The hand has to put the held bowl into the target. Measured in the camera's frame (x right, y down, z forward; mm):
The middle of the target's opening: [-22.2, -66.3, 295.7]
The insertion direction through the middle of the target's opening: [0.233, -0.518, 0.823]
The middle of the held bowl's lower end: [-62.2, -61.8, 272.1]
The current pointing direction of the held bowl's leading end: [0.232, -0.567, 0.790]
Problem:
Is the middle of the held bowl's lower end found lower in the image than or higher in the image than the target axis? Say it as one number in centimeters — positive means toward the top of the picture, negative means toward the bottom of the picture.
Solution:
0.88
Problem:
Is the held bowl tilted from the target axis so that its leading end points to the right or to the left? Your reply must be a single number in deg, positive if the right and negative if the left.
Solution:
0
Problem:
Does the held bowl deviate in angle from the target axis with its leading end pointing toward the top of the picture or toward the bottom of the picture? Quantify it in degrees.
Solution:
Up, 3°
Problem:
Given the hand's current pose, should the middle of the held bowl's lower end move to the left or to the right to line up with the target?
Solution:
Right
